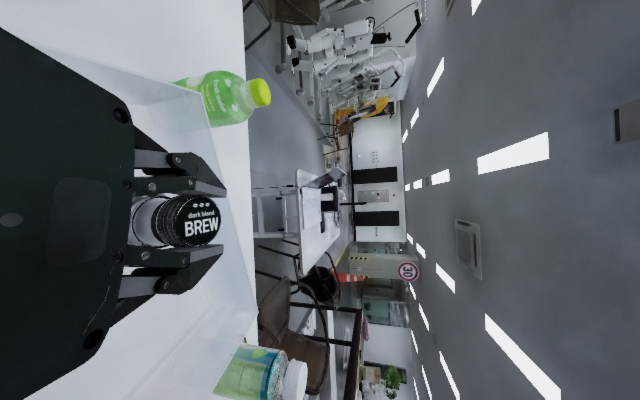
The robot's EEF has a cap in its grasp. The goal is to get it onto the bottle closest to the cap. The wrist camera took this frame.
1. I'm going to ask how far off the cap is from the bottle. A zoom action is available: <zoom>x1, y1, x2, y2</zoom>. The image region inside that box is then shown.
<zoom>130, 150, 240, 260</zoom>
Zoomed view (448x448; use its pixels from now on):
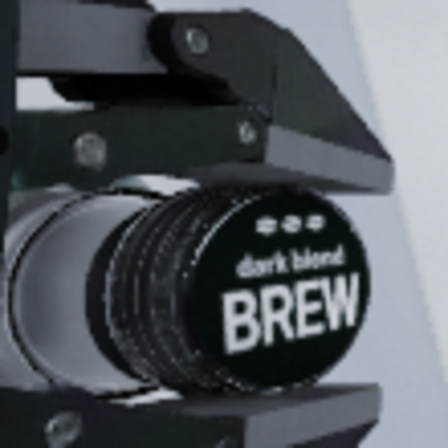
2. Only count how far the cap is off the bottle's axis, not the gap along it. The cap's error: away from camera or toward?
Away from the camera.
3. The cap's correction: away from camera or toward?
Toward the camera.
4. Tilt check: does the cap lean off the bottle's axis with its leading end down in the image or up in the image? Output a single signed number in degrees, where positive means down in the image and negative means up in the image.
-1
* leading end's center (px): [217, 288]
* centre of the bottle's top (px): [187, 291]
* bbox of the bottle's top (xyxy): [84, 198, 269, 385]
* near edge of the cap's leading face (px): [99, 290]
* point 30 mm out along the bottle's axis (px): [323, 288]
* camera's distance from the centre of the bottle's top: 17.7 cm
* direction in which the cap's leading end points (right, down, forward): [-0.95, 0.04, 0.31]
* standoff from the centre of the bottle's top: 4.3 mm
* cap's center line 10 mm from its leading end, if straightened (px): [261, 287]
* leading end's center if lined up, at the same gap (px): [205, 291]
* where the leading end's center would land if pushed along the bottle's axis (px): [198, 288]
